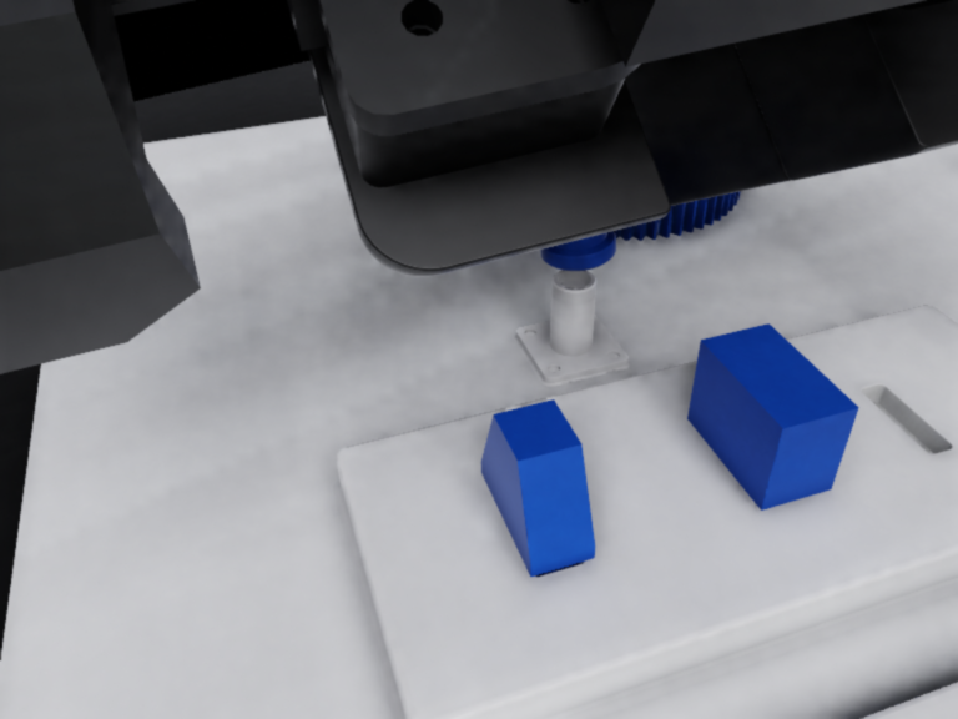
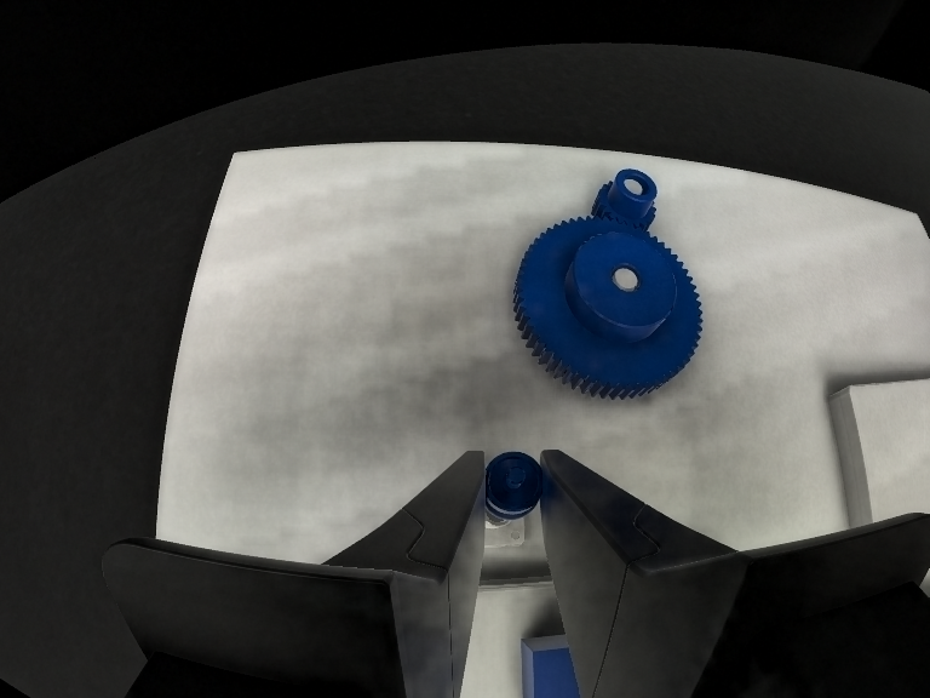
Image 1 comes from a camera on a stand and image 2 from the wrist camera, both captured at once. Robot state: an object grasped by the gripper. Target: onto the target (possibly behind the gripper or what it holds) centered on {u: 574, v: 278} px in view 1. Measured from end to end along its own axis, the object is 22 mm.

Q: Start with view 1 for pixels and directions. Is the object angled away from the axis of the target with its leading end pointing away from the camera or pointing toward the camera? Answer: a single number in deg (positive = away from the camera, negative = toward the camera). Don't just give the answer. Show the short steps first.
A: Leading end at (578, 252)
10 mm back along its center line: (575, 204)
If it were straight, that would be at (580, 204)
The difference has a component of 0.0 px toward the camera
At about 2.59 px/mm, that's 0.0 / 2.59 = 0.0 mm
Its back end leans asin(0.0 / 10) = 0° that way
Answer: 0
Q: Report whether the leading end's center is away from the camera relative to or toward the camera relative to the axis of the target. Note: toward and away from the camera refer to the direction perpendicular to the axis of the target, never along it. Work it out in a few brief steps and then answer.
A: Leading end at (578, 252), target at (574, 278)
Gap along the axis ≈ 2.8 mm
Pushed straight on, it lands at (577, 265)
Its miss has a component of 13.9 px away from the camera
Scale that way ≈ 2.83 px/mm
Offset = 13.9 / 2.83 = 4.9 mm
Answer: Away
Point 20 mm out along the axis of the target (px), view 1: (579, 179)
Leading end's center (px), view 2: (509, 491)
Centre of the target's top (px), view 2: (498, 510)
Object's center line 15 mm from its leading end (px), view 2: (514, 480)
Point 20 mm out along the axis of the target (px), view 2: (510, 502)
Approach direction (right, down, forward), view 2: [-0.06, 0.39, 0.92]
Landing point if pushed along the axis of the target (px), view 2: (508, 492)
